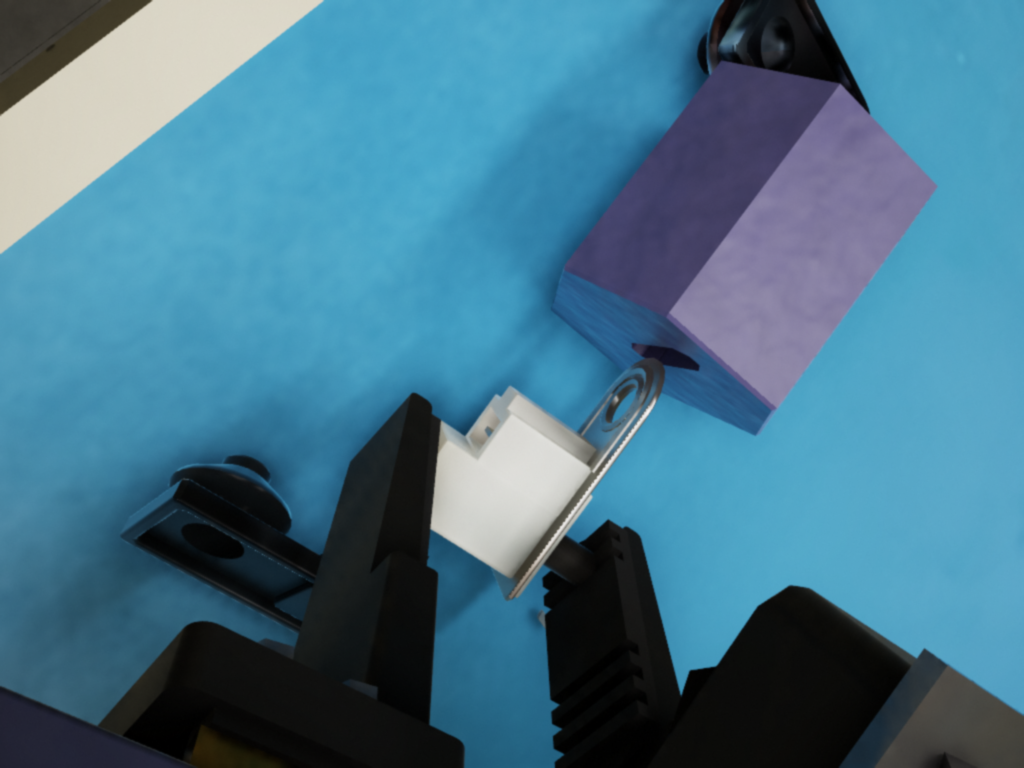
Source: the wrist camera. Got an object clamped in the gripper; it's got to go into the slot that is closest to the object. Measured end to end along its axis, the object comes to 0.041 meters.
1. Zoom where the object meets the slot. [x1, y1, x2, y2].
[430, 230, 810, 610]
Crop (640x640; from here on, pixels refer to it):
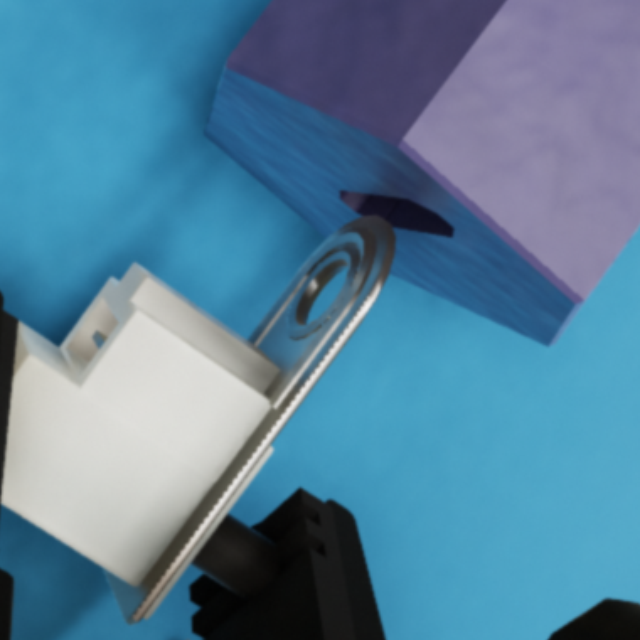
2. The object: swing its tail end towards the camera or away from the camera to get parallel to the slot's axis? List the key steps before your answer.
If it were straight, the object would be seen about 78° from end-on
It's seen about 87° from end-on
Its tail end leans 87 - 78 = 9° away from the camera, so its leading end points towards the camera
So: towards
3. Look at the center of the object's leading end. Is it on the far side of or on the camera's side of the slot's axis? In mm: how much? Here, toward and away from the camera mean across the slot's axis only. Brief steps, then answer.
Leading end at (383, 219), slot at (393, 212)
Gap along the axis ≈ 0.4 mm
Pushed straight in, it lands at (386, 215)
Its miss has a component of 6.3 px away from the camera
Scale that way ≈ 2.41 px/mm
Offset = 6.3 / 2.41 = 2.6 mm
So: far side, 2.6 mm
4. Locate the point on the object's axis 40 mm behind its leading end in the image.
(118, 578)
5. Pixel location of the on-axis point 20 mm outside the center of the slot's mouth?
(256, 397)
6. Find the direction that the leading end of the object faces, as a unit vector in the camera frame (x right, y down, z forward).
[0.59, -0.81, -0.07]
